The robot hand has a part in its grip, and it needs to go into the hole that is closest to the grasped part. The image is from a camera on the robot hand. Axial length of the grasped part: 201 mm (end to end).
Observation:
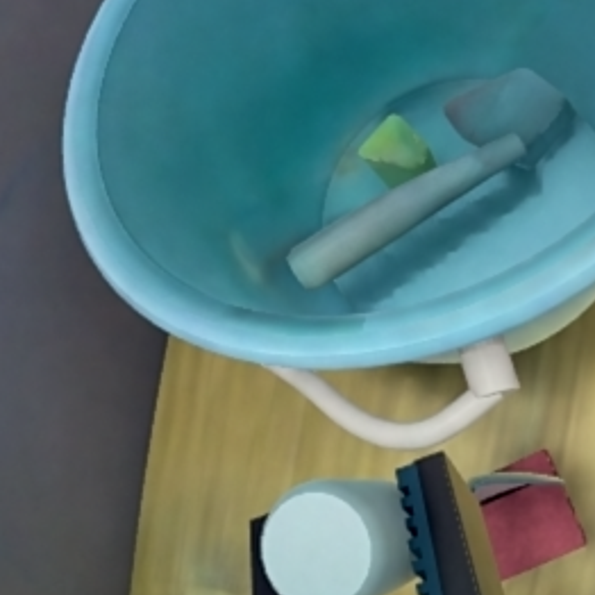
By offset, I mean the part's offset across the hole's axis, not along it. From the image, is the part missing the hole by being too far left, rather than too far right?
No

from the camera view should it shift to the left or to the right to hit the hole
to the left

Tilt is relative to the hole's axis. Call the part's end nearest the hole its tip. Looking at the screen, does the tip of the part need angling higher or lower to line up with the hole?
Higher
